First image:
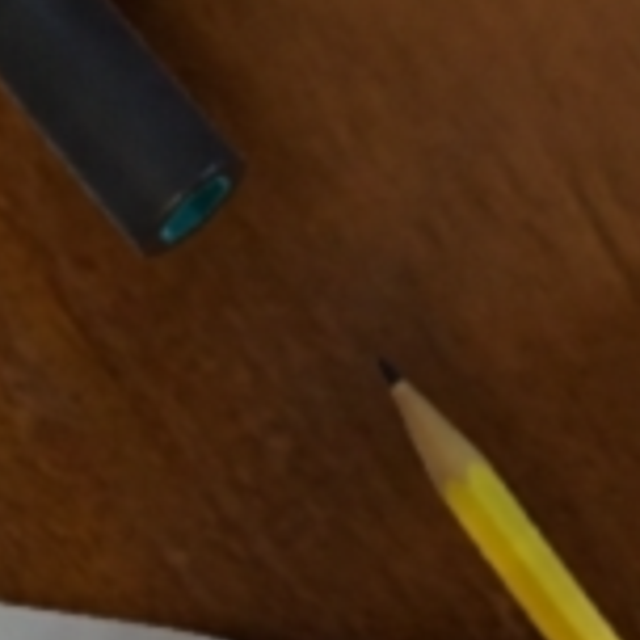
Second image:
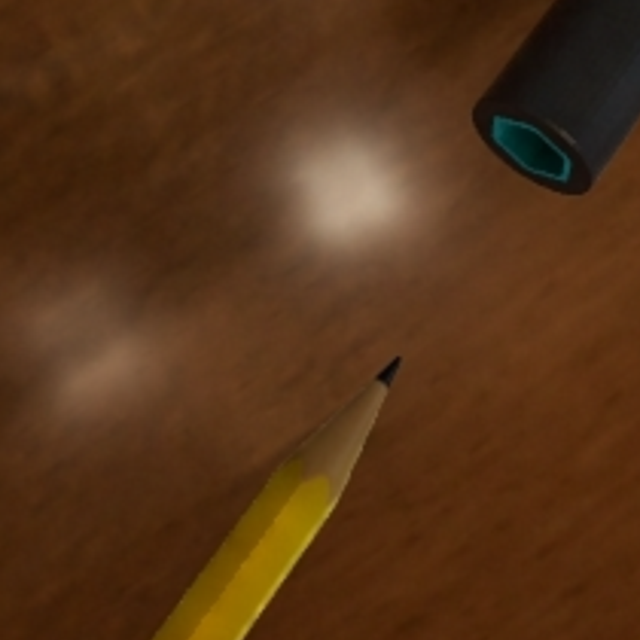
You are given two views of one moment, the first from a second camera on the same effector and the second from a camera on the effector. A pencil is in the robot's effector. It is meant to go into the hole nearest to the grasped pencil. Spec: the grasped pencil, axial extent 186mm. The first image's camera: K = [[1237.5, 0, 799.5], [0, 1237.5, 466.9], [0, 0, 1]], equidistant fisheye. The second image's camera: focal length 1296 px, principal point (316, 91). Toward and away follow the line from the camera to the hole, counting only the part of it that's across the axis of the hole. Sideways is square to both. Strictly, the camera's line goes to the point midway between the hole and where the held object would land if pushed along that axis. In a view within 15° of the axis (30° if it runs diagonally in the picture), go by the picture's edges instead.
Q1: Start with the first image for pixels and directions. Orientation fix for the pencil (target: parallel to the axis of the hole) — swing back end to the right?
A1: yes

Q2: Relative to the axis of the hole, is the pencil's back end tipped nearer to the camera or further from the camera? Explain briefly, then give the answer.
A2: If it were straight, the pencil would be seen about 85° from end-on
It's seen about 79° from end-on
Its back end leans 85 - 79 = 6° nearer to the camera, so its leading end points further from the camera
=> nearer

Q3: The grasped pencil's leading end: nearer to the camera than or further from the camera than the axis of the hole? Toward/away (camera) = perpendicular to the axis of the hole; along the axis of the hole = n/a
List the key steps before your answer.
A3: The first image: leading end at (377, 356), hole at (195, 209)
The second image: leading end at (400, 356), hole at (530, 149)
Let g be the gap along the axis, d the offset away from the first image's camera, and s the offset to the right in the first image
s ≈ 4.8 mm
In the first image it looks 28.7 mm out along the axis: 0.97 g + 0.26 d = 28.7
In the second image it looks 1.9 mm across the axis (right is positive): -0.75 d + 0.66 s = 1.9
Solving: g = 29.1 mm, d = 1.7 mm
=> further

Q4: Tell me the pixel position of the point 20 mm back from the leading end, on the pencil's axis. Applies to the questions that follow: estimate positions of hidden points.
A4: (470, 487)

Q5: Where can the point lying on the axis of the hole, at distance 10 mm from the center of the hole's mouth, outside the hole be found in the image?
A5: (245, 267)

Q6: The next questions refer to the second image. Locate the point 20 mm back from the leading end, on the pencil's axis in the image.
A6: (302, 493)

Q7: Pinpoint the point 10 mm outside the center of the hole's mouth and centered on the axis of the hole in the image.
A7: (485, 211)

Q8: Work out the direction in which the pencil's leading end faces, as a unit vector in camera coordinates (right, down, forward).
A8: [0.57, -0.65, 0.50]

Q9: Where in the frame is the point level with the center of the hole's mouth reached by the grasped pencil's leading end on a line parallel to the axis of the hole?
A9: (534, 170)

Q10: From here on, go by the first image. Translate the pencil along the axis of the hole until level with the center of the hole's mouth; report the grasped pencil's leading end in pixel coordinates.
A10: (226, 185)

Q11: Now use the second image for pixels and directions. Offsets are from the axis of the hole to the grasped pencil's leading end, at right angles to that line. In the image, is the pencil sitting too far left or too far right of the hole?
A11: Right

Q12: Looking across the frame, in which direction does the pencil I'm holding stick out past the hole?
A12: To the right.
